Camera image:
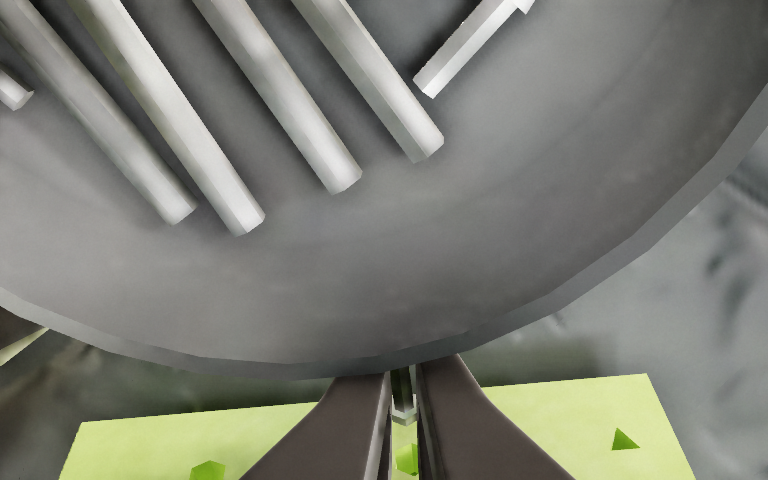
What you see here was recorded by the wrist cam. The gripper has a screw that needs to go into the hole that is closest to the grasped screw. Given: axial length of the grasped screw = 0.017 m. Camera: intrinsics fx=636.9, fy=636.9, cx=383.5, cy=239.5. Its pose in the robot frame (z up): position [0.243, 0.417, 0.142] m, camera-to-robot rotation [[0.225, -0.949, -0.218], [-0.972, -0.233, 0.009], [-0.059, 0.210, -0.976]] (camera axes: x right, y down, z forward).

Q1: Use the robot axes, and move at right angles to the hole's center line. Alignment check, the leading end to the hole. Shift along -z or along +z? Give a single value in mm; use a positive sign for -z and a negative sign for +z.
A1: -2.7
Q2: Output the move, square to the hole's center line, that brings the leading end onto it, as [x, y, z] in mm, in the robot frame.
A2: [-1.0, -1.0, 2.7]
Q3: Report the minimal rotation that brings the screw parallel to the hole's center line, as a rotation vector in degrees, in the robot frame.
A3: [1, -1, -1]
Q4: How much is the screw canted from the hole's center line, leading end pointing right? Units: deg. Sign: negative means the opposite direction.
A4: 1
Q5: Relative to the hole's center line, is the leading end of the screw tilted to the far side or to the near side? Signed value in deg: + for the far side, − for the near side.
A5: -1
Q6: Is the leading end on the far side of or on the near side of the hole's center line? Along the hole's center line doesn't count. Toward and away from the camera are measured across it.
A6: Far side
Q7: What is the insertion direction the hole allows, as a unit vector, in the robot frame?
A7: [-0.86, -0.27, -0.44]
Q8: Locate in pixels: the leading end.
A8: (405, 414)
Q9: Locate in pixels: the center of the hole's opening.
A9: (412, 459)
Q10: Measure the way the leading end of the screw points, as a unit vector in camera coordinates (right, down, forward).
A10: [0.11, 0.79, 0.60]
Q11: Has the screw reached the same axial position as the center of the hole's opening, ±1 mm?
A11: No
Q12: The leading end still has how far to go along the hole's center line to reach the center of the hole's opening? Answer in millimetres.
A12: 9.8 mm
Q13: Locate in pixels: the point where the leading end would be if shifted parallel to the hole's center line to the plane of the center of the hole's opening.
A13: (409, 445)
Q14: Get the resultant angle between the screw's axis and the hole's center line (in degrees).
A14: 1°
